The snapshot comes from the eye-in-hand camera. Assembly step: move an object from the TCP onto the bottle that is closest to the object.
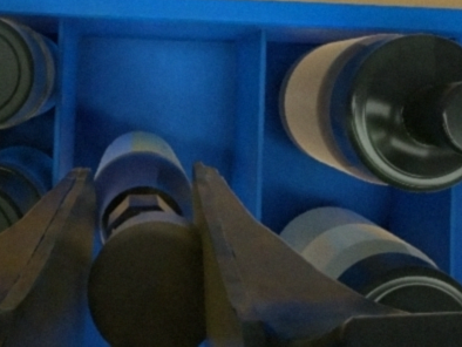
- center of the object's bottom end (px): (157, 272)
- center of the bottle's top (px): (143, 242)
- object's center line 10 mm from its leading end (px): (156, 281)
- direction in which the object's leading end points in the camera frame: [-0.03, 0.13, 0.99]
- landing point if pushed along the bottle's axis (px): (153, 240)
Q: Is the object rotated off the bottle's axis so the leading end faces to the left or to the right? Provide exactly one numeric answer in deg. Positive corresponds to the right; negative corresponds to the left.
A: 4
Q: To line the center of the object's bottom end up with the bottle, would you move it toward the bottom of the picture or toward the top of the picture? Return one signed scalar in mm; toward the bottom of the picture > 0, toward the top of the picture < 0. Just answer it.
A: 0.5
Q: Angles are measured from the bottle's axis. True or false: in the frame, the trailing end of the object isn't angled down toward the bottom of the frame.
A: True
